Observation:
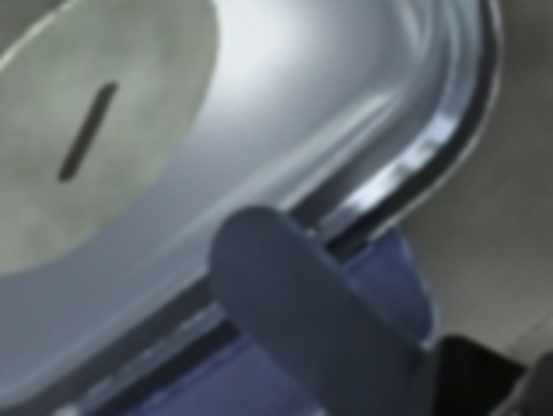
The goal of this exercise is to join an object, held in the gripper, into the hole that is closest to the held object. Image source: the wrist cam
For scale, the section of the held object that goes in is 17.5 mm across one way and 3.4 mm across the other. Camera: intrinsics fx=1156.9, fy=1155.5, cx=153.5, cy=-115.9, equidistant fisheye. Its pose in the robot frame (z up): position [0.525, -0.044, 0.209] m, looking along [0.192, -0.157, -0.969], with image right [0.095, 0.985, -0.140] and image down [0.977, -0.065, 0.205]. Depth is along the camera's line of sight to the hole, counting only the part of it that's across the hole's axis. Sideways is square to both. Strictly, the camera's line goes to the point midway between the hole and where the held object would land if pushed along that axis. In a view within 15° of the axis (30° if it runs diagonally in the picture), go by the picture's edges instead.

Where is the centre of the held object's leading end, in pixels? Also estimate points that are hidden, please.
[220, 230]
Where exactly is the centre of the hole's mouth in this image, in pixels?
[87, 133]
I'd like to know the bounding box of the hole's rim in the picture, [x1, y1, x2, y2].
[54, 81, 120, 182]
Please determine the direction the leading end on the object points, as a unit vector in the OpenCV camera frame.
[-0.61, -0.45, 0.65]
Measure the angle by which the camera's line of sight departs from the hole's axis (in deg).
59.9
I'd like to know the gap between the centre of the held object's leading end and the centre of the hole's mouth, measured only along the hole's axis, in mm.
25
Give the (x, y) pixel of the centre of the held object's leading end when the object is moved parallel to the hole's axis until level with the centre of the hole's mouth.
[102, 128]
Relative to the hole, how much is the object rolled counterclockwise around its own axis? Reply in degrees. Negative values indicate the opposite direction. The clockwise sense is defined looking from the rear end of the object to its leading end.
-0.7
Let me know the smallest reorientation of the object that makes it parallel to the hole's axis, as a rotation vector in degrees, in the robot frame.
[-5, 3, 0]
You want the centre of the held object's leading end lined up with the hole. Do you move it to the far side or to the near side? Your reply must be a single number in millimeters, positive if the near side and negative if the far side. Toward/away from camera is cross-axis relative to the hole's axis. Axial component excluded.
3
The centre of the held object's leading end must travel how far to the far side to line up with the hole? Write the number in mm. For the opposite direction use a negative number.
-3
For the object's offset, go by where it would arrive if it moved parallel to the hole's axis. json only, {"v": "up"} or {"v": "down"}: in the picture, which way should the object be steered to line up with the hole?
{"v": "down"}
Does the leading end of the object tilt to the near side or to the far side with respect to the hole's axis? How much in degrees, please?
5.1° to the far side
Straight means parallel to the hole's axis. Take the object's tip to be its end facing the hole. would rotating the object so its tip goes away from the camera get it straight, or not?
no
